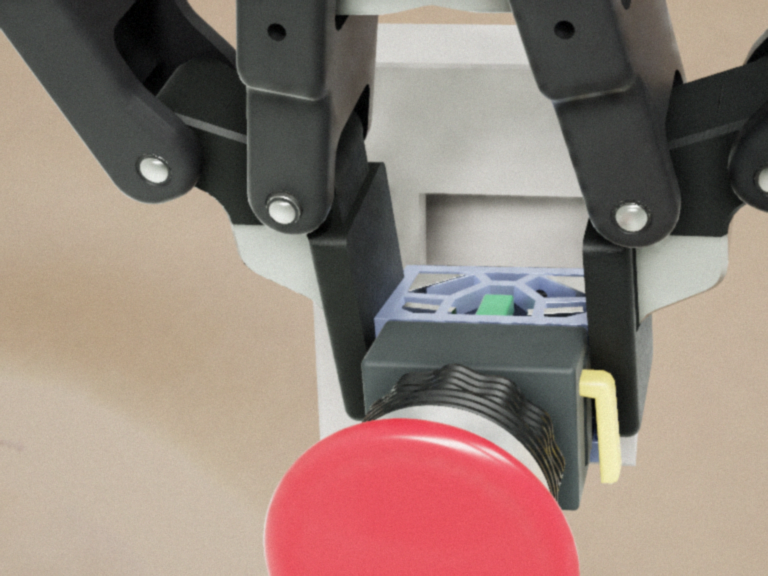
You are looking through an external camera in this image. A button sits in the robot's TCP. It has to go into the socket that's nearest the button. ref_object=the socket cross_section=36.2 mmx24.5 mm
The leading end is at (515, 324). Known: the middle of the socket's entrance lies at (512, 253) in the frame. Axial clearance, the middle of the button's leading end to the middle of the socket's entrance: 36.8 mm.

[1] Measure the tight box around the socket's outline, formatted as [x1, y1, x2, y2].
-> [418, 192, 608, 313]
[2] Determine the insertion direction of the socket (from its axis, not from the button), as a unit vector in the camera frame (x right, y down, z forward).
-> [0.13, -0.43, 0.89]
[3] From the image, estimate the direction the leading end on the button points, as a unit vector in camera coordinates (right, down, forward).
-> [0.24, -0.38, 0.89]
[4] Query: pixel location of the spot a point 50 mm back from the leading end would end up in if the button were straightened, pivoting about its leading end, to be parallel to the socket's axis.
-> (498, 488)
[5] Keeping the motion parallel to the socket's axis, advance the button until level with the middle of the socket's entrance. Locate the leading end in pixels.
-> (523, 237)
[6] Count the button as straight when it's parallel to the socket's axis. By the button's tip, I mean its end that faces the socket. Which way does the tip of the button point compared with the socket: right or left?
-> Right
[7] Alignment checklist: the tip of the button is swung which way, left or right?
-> right
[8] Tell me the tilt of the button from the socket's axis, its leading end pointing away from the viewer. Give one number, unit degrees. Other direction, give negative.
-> +3
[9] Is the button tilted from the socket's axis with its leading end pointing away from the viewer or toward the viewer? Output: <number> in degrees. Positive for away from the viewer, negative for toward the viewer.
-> +3
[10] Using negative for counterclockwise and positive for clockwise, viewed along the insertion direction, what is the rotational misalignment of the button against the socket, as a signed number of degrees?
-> -4°
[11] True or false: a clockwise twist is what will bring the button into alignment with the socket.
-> True
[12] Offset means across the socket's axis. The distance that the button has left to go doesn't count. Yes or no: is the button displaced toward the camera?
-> Yes
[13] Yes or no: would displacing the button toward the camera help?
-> No
